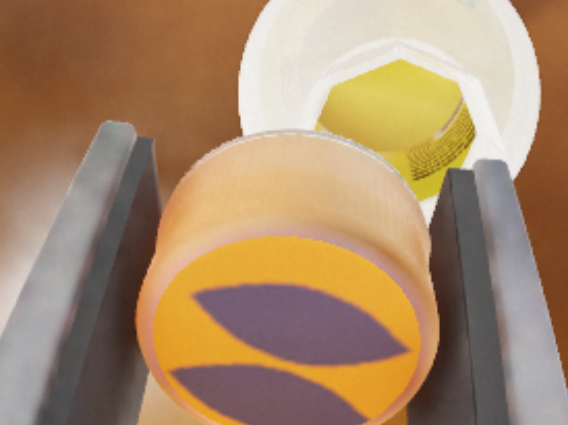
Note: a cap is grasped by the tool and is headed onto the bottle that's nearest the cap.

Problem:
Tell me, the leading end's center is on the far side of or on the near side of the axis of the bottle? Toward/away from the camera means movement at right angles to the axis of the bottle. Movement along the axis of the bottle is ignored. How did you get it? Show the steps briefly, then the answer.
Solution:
Leading end at (294, 252), bottle at (399, 157)
Gap along the axis ≈ 5.7 mm
Pushed straight on, it lands at (299, 236)
Its miss has a component of 91.8 px to the far side
Scale that way ≈ 7.22 px/mm
Offset = 91.8 / 7.22 = 12.7 mm
So: far side
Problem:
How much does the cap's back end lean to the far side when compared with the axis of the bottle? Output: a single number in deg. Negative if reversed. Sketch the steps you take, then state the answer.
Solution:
Leading end at (294, 252)
10 mm back along its center line: (290, 296)
If it were straight, that would be at (283, 285)
The difference has a component of 11.1 px to the far side
At about 7.85 px/mm, that's 11.1 / 7.85 = 1.4 mm
Its back end leans asin(1.4 / 10) = 8° that way, so its leading end points to the near side
So: 8
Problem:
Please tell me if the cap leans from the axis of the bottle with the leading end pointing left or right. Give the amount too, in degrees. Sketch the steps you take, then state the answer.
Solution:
Leading end at (294, 252)
10 mm back along its center line: (290, 296)
If it were straight, that would be at (283, 285)
The difference has a component of 8.1 px right
At about 8.89 px/mm, that's 8.1 / 8.89 = 0.9 mm
Its back end leans asin(0.9 / 10) = 5° that way, so its leading end points left
So: 5 degrees left
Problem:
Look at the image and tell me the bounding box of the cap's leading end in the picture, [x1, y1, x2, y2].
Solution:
[162, 127, 428, 354]
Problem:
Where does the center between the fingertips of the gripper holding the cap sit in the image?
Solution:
(295, 228)
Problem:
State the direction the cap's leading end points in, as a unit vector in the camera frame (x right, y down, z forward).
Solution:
[0.04, -0.24, 0.97]
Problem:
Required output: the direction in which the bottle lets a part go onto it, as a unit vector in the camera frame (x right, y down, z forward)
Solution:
[0.11, -0.09, 0.99]
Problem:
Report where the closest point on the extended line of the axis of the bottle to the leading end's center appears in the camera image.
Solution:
(400, 168)
